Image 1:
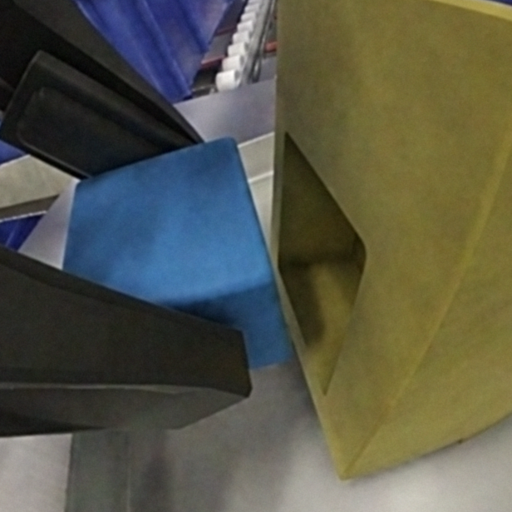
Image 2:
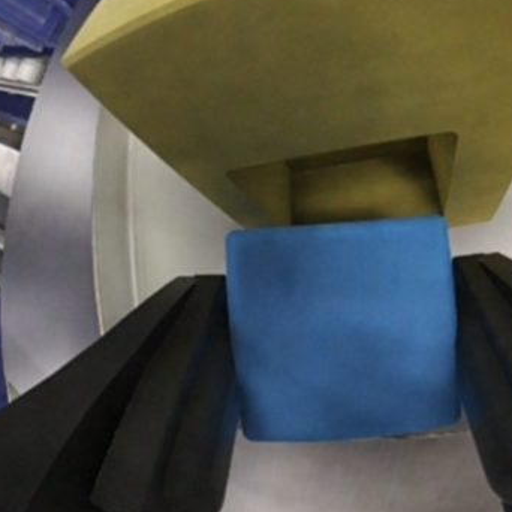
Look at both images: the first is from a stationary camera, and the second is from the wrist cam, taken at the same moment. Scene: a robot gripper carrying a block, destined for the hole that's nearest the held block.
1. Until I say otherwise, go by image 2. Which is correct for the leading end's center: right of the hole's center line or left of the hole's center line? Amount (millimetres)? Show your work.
Leading end at (335, 235), hole at (354, 200)
Gap along the axis ≈ 7.6 mm
Pushed straight in, it lands at (333, 202)
Its miss has a component of 21.3 px left
Scale that way ≈ 4.58 px/mm
Offset = 21.3 / 4.58 = 4.7 mm
Final answer: Left, 4.7 mm
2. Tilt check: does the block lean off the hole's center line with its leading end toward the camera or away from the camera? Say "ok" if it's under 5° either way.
Toward
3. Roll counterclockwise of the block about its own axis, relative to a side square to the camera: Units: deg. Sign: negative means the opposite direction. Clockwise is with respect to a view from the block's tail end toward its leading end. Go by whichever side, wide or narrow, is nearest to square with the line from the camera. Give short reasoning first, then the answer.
Across its leading end, its midline runs from (248, 240) to (422, 227)
Square to the camera, that would run from (249, 240) to (422, 227)
So it's rolled about 0°
Final answer: 0
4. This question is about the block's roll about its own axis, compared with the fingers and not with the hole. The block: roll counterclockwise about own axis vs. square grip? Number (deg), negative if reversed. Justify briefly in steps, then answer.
Across its leading end, its midline runs from (248, 240) to (422, 227)
Square in the fingers, that would run from (249, 240) to (422, 227)
So it's rolled about 1° clockwise
Final answer: -1
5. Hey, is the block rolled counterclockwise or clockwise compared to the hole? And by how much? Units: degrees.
Clockwise, 11°
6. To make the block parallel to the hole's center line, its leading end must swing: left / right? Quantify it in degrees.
0°
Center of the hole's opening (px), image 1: (307, 261)
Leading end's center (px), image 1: (266, 249)
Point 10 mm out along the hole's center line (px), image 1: (259, 267)
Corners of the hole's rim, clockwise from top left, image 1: (284, 128), (368, 250), (324, 399), (276, 266)
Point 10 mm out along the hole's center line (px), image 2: (359, 243)
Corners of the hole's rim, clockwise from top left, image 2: (222, 171), (459, 130), (443, 219), (292, 241)
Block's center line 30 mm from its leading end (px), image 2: (347, 374)
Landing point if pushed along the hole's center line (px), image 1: (300, 245)
